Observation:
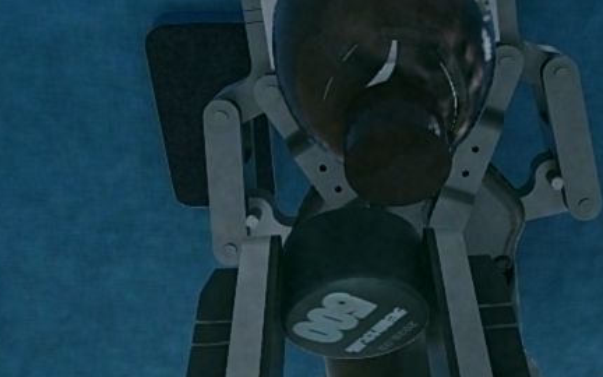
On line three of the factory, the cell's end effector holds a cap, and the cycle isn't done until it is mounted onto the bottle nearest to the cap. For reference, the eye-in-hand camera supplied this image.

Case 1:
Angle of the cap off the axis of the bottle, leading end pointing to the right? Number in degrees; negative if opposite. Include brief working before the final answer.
Leading end at [352, 251]
10 mm back along its center line: [354, 295]
If it were straight, that would be at [353, 290]
The difference has a component of 0.4 px to the right
At about 5.31 px/mm, that's 0.4 / 5.31 = 0.1 mm
Its tail end leans asin(0.1 / 10) = 1° that way, so its leading end points to the left
=> -1

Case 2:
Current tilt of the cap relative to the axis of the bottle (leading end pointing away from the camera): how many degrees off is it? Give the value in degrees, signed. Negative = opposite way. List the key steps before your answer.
Leading end at [352, 251]
10 mm back along its center line: [354, 295]
If it were straight, that would be at [353, 290]
The difference has a component of 5.0 px further from the camera
At about 3.6 px/mm, that's 5.0 / 3.6 = 1.4 mm
Its tail end leans asin(1.4 / 10) = 8° that way, so its leading end points nearer to the camera
=> -8

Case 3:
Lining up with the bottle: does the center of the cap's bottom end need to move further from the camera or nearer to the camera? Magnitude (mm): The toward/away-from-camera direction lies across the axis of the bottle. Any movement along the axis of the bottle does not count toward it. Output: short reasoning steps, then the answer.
Leading end at [352, 251], bottle at [398, 167]
Gap along the axis ≈ 19.6 mm
Pushed straight on, it lands at [351, 186]
Its miss has a component of 15.3 px further from the camera
Scale that way ≈ 3.45 px/mm
Offset = 15.3 / 3.45 = 4.4 mm
=> 4.4 mm nearer
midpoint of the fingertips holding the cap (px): [354, 287]
